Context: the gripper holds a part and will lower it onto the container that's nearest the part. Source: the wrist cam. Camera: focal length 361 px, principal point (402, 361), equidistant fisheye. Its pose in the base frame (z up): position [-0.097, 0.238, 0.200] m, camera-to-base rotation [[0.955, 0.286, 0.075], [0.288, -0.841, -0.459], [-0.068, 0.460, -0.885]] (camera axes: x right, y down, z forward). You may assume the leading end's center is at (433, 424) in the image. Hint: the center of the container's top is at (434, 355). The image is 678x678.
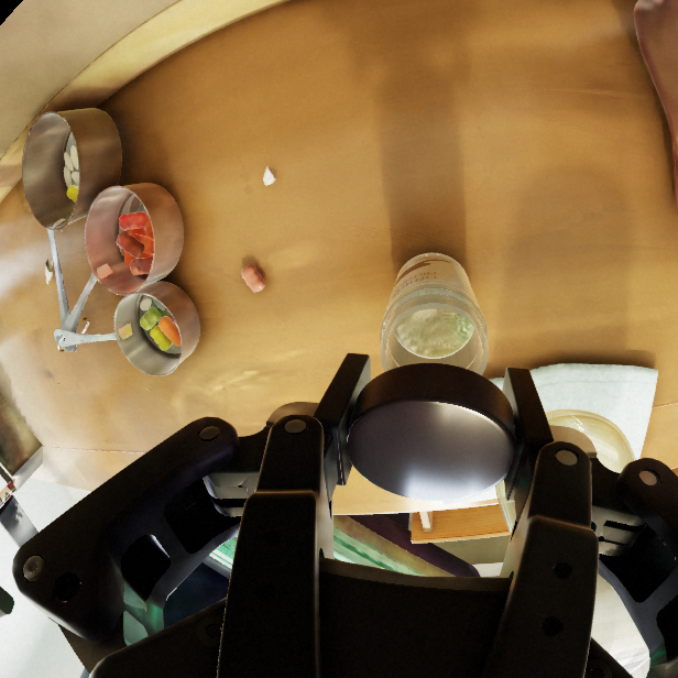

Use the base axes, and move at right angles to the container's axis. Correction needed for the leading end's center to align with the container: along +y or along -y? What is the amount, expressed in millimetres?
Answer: +y, 4 mm

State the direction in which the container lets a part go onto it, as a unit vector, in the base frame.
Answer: [0.00, 0.00, -1.00]

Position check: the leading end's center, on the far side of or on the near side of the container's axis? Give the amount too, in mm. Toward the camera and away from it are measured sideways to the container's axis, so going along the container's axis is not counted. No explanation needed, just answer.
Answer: far side, 4 mm

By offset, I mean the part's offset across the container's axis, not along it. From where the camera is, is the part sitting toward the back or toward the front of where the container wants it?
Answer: back

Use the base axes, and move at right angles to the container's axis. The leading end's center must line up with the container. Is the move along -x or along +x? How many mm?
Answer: -x, 1 mm

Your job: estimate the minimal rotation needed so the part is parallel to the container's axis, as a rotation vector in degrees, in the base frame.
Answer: [-12, 0, 0]

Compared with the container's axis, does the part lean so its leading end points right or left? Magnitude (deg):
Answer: right, 4°

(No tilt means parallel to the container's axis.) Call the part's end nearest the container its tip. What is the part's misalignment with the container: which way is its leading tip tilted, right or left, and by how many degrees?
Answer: Right, 4 degrees

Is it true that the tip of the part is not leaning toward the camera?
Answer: No

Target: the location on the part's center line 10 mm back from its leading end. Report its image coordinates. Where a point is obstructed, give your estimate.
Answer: (430, 453)

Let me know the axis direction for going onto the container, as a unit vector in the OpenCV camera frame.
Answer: [0.07, -0.46, 0.89]

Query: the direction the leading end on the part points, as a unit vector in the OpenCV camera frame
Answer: [0.13, -0.62, 0.77]

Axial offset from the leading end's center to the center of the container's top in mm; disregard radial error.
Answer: 34 mm

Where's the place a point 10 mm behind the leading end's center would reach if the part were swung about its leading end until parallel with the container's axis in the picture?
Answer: (433, 448)

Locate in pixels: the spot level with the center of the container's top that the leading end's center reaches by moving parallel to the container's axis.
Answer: (432, 365)

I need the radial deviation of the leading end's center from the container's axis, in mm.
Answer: 4 mm
